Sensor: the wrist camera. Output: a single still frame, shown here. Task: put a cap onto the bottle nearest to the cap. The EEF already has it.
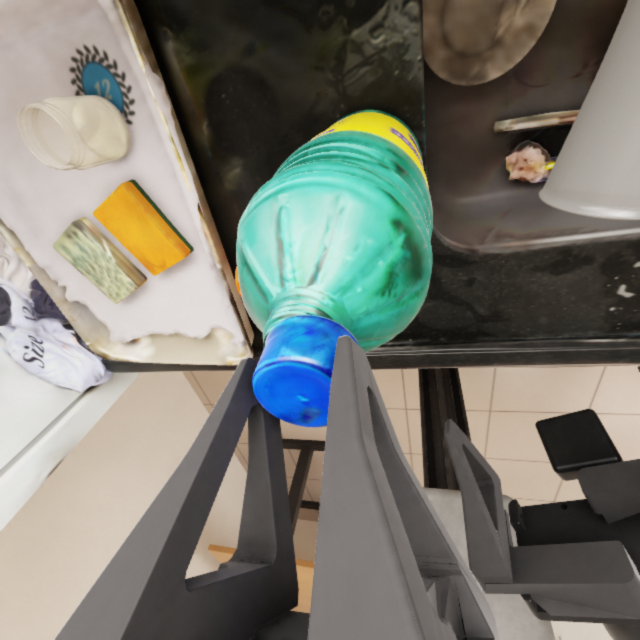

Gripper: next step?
Shift the cap 5.6 mm to the left and 4.8 mm further from the camera. Then guide it straight on.
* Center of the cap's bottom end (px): (313, 353)
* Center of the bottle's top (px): (297, 353)
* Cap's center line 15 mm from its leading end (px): (304, 384)
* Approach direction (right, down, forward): [0.20, -0.59, 0.78]
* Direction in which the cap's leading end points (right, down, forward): [0.19, -0.59, 0.78]
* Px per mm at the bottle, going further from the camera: 1.9
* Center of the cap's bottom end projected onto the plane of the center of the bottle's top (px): (314, 349)
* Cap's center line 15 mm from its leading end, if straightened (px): (303, 384)
